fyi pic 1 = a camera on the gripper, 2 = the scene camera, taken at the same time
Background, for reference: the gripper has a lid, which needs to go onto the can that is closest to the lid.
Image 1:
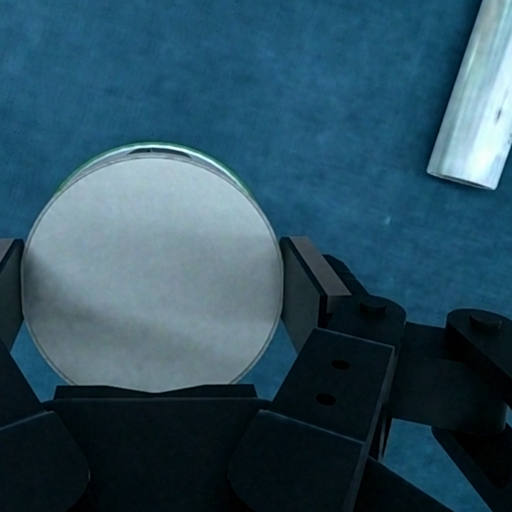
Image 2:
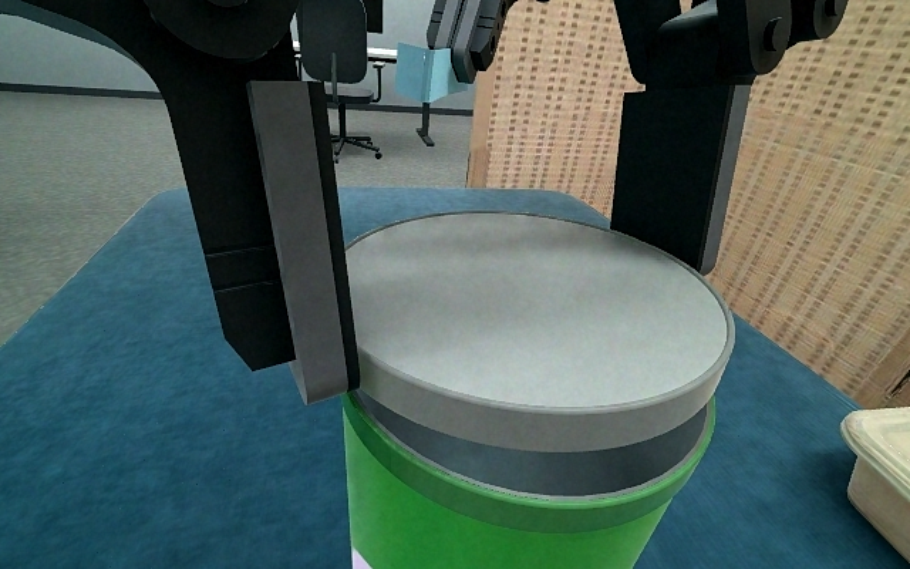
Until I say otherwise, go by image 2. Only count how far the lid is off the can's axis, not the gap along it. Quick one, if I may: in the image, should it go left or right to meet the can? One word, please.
right

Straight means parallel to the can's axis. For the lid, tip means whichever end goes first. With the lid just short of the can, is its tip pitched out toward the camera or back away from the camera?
Out toward the camera

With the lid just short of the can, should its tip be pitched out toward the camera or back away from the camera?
Back away from the camera

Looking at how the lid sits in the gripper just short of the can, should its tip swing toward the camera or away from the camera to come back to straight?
Its tip should swing 2° away from the camera.

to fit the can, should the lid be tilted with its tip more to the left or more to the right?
left

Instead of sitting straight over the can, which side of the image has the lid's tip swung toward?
Right

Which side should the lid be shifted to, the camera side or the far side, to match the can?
The camera side, 3 mm.

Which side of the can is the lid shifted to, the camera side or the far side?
The far side, 3 mm.
